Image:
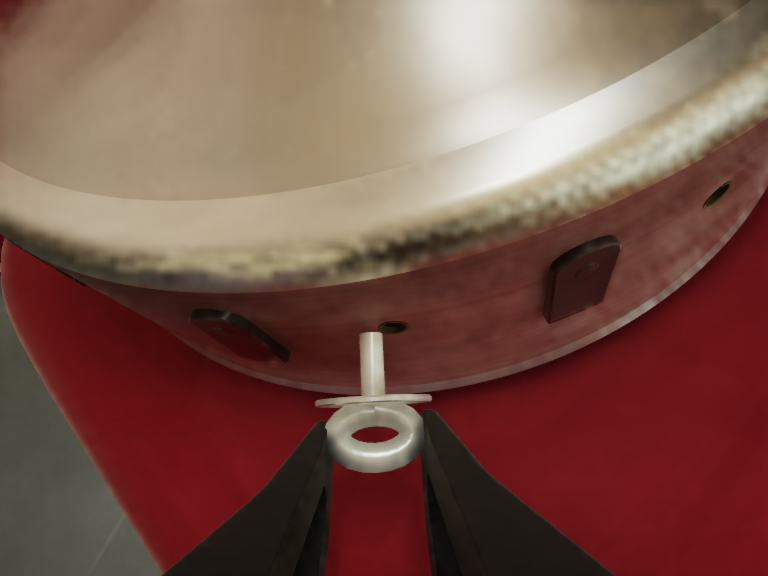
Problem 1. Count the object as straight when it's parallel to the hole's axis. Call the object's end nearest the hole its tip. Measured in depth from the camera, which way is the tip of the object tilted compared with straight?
Toward the camera
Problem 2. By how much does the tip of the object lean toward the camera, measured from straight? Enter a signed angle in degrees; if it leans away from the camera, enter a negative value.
11.8°
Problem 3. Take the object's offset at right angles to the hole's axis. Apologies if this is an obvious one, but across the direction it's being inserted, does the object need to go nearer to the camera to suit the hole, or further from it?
further
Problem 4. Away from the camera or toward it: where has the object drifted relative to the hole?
Toward it
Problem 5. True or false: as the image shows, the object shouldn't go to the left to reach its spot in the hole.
True
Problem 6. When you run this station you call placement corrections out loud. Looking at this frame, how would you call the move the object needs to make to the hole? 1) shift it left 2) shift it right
2
